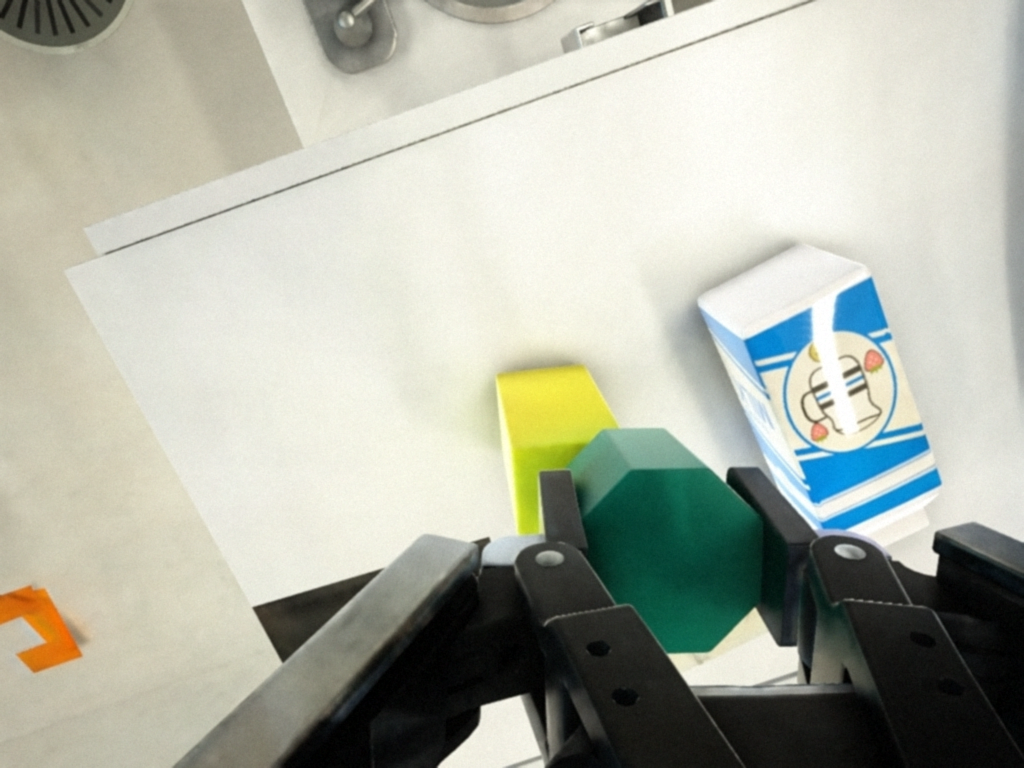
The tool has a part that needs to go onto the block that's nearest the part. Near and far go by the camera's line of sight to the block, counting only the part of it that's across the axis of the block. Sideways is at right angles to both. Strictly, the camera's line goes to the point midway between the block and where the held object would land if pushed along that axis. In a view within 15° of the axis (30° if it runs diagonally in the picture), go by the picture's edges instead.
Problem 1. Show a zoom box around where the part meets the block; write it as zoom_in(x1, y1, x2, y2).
zoom_in(450, 320, 880, 750)
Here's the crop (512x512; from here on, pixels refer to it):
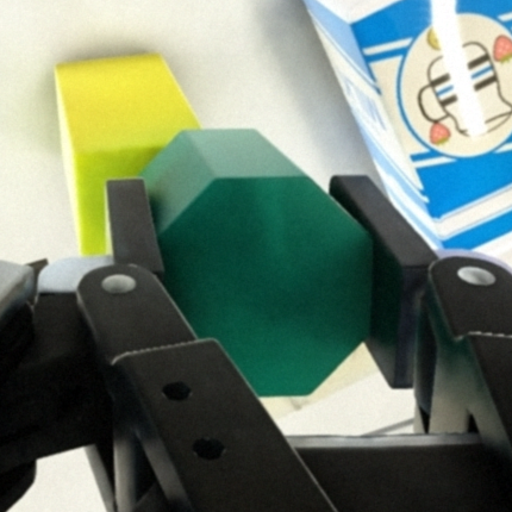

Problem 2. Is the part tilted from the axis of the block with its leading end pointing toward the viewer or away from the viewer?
Away

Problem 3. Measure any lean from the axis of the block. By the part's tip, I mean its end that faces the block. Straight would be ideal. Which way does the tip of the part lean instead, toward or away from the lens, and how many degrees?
Away from the lens, 13°
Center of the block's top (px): (145, 208)
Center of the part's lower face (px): (219, 217)
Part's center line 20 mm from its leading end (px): (239, 250)
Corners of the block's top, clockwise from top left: (71, 155), (212, 139), (215, 259), (82, 274)
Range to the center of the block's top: 19.2 cm

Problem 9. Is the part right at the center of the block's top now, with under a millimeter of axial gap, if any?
No
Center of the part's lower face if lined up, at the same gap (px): (152, 229)
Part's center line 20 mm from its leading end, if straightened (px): (245, 270)
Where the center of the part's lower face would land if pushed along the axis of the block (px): (209, 197)
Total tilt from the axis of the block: 13°
